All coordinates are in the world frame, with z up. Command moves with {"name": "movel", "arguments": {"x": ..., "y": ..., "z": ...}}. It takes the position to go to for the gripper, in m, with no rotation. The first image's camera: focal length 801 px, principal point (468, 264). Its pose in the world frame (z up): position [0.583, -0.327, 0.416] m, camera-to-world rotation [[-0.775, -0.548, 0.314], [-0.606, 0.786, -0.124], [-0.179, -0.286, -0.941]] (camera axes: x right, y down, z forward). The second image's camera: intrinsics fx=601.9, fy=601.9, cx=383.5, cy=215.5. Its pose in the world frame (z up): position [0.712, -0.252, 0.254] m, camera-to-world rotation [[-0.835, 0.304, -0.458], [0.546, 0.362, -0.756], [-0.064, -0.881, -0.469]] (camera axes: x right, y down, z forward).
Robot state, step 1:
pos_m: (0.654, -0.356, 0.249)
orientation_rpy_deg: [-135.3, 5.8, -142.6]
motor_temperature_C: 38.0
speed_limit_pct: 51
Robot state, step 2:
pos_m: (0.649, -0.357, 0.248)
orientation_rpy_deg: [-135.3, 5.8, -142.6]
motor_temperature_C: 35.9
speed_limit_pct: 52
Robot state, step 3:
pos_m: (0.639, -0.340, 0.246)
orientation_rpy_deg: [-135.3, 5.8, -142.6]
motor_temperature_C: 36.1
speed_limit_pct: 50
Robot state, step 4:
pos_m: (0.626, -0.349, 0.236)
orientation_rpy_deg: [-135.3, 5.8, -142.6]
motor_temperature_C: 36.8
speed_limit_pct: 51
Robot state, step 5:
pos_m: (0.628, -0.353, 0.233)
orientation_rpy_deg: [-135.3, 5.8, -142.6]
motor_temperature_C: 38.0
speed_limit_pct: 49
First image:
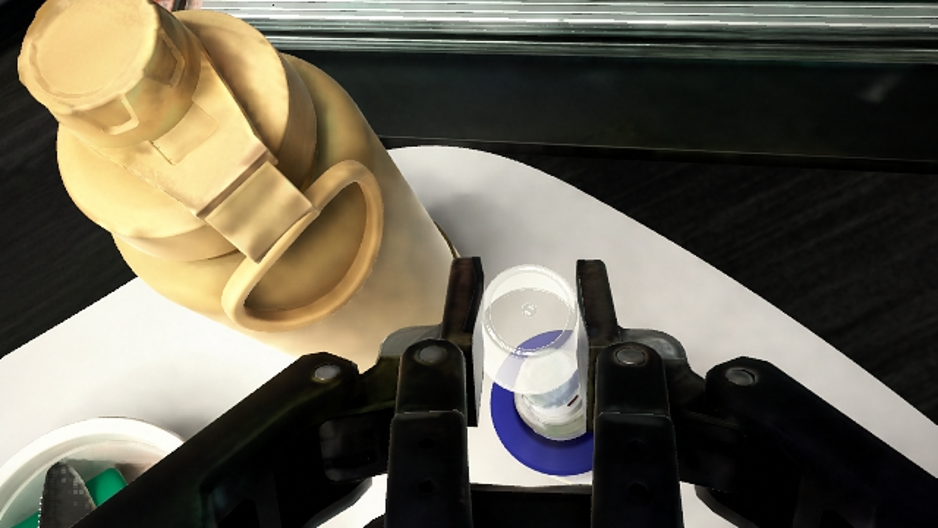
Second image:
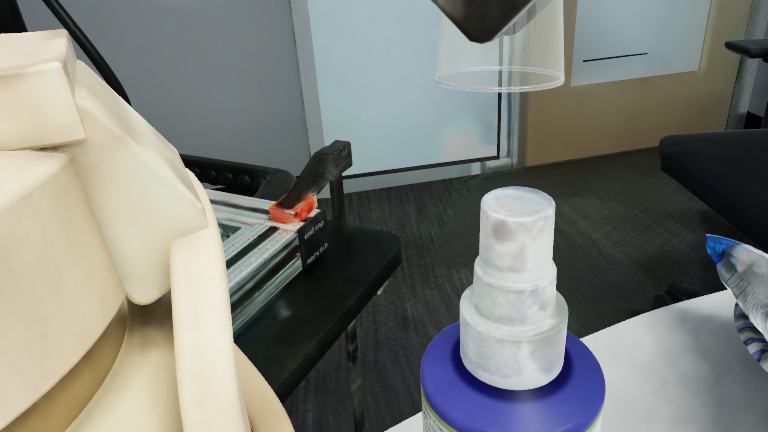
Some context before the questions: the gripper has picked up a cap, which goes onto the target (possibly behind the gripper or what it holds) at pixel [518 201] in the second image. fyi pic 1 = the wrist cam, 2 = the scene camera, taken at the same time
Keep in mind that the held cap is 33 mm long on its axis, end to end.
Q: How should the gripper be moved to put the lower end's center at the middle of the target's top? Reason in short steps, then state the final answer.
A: Now at (0.628, -0.353, 0.233)
Move by (-0.005, 0.003, -0.030)
x: 0.628 - 0.005 = 0.623
y: -0.353 + 0.003 = -0.350
z: 0.233 - 0.030 = 0.203
Answer: {"name": "movel", "arguments": {"x": 0.623, "y": -0.350, "z": 0.203}}
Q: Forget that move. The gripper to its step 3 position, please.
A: {"name": "movel", "arguments": {"x": 0.639, "y": -0.340, "z": 0.246}}
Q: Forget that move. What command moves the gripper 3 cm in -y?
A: {"name": "movel", "arguments": {"x": 0.628, "y": -0.383, "z": 0.233}}
